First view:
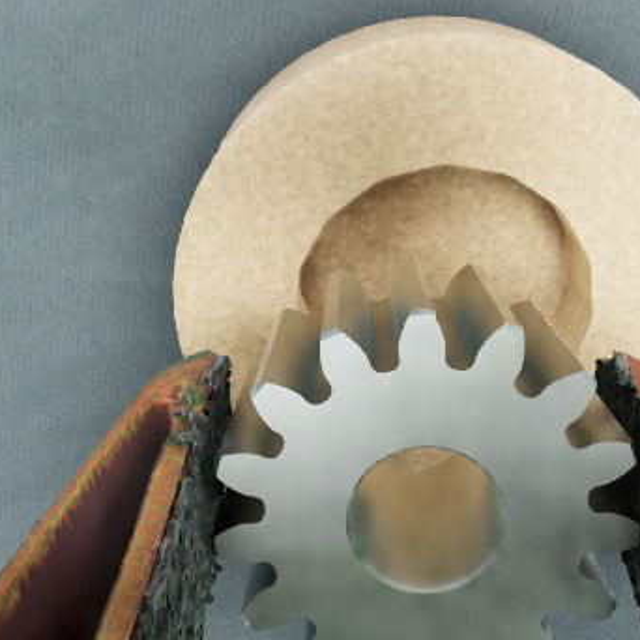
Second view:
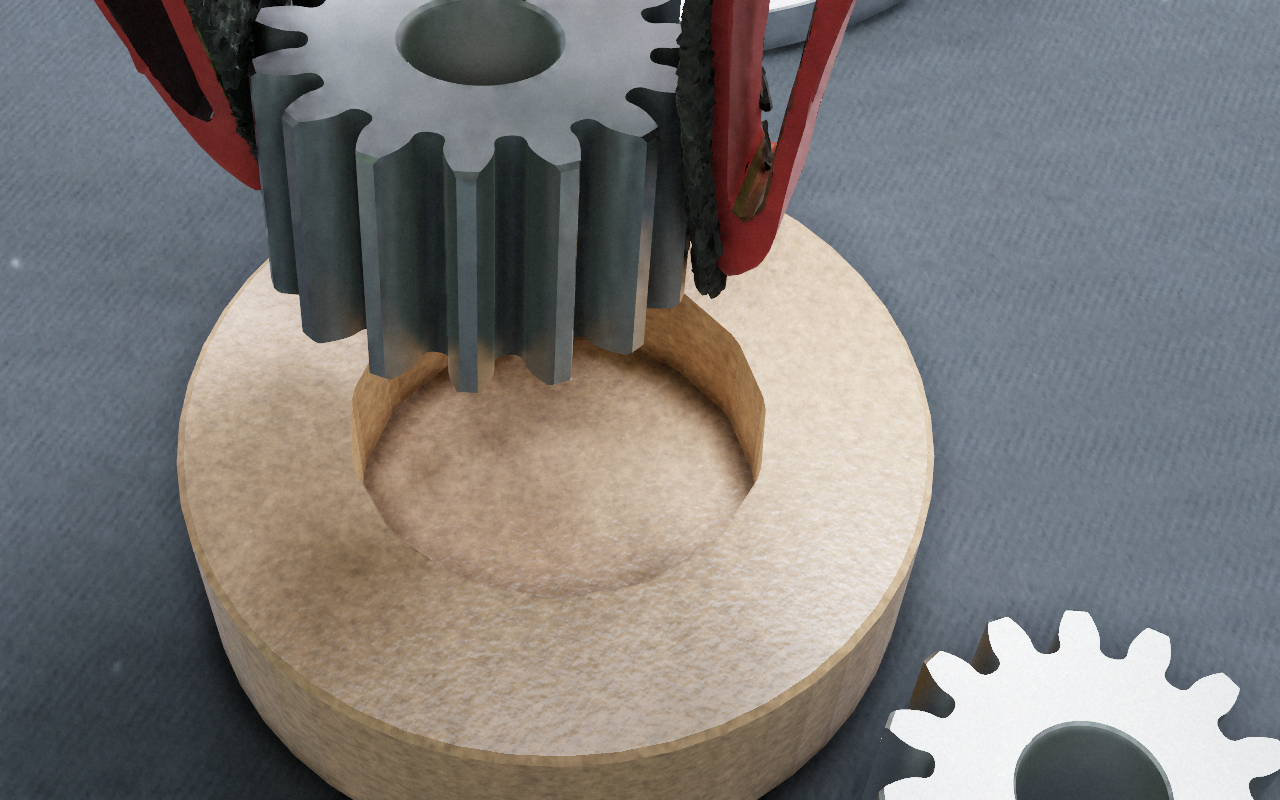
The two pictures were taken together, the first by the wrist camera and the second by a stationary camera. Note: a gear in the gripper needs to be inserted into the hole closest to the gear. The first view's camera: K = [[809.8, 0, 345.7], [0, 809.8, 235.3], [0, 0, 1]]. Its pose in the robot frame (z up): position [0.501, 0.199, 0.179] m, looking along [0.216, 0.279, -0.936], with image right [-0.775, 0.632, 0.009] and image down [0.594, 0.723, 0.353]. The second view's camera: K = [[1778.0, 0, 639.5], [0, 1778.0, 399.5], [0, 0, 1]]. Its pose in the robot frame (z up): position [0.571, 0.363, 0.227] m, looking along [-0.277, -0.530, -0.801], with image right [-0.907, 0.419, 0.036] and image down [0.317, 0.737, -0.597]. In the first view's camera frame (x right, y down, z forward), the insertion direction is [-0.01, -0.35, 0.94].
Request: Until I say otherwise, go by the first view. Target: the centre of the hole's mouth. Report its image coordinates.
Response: [443, 309]
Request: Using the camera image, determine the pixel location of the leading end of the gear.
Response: [409, 415]
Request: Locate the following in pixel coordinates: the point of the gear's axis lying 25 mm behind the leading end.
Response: [425, 519]
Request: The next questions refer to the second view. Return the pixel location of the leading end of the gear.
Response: [481, 252]
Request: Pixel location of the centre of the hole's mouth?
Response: [559, 416]
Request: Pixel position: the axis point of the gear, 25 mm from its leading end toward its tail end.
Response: [480, 40]
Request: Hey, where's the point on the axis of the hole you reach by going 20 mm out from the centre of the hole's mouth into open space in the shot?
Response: [559, 304]
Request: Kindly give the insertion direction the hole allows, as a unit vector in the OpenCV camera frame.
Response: [-0.04, 0.60, 0.80]
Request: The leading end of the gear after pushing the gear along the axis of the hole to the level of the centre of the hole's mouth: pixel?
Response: [490, 412]
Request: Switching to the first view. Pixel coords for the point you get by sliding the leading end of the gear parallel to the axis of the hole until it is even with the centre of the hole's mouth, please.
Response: [395, 318]
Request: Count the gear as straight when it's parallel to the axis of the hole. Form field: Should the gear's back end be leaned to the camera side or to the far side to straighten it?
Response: The back end should be leaned 10° to the far side.
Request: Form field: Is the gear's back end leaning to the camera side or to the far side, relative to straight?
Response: The back end leans 10° to the camera side.
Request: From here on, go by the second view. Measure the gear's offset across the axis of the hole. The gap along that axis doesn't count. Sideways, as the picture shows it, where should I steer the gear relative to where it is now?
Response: Further right
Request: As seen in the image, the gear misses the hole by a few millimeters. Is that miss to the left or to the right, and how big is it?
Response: To the left, 8 mm
